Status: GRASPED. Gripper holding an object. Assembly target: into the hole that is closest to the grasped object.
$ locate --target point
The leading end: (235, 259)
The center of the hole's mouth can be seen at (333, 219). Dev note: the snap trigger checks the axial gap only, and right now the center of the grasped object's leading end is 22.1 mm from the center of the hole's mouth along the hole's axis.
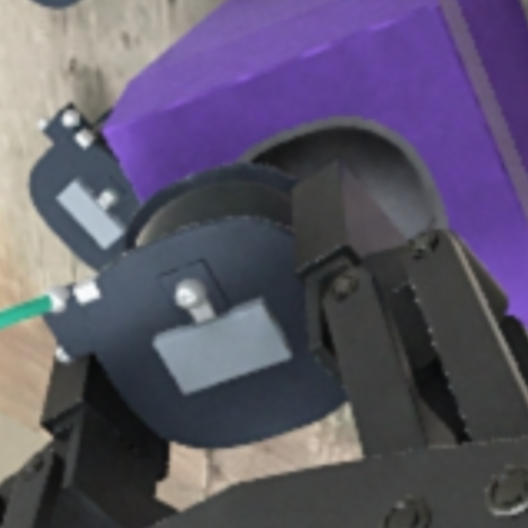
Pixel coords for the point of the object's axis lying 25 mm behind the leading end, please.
(221, 357)
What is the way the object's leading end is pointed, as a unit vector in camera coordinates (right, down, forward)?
[0.12, -0.49, 0.86]
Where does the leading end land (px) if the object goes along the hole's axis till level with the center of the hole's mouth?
(256, 189)
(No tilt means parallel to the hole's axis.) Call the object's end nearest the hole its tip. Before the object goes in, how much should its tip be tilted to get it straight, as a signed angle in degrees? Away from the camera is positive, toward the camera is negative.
-2°
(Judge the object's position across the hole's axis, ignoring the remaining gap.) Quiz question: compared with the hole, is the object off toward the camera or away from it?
Toward it
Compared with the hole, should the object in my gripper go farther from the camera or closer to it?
It should go farther from the camera.
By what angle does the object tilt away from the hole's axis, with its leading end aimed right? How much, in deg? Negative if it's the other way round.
-4
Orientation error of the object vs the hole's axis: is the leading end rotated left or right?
left
